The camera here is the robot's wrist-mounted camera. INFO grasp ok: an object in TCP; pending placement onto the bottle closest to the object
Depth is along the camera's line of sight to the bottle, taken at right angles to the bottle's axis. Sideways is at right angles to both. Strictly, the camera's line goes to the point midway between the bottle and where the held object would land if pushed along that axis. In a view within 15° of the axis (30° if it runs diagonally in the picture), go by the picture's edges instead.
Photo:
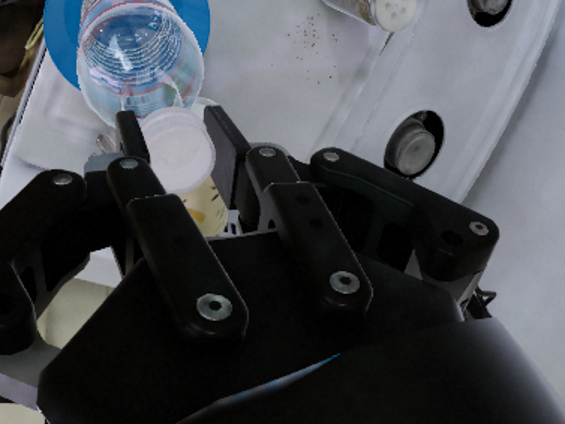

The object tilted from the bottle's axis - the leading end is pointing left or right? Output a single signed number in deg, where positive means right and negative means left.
-2
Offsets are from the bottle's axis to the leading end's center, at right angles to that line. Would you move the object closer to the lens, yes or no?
Yes
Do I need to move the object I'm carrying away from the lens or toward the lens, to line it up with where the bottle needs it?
I need to move it toward the lens.
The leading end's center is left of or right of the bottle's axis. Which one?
Right
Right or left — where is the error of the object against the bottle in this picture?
Right
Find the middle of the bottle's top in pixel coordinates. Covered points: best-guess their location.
(153, 110)
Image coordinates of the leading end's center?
(169, 142)
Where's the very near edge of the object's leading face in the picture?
(158, 109)
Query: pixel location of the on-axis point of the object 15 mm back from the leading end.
(178, 163)
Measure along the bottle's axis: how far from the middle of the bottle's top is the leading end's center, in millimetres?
20.5 mm
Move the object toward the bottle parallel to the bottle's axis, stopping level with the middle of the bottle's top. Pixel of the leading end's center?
(161, 119)
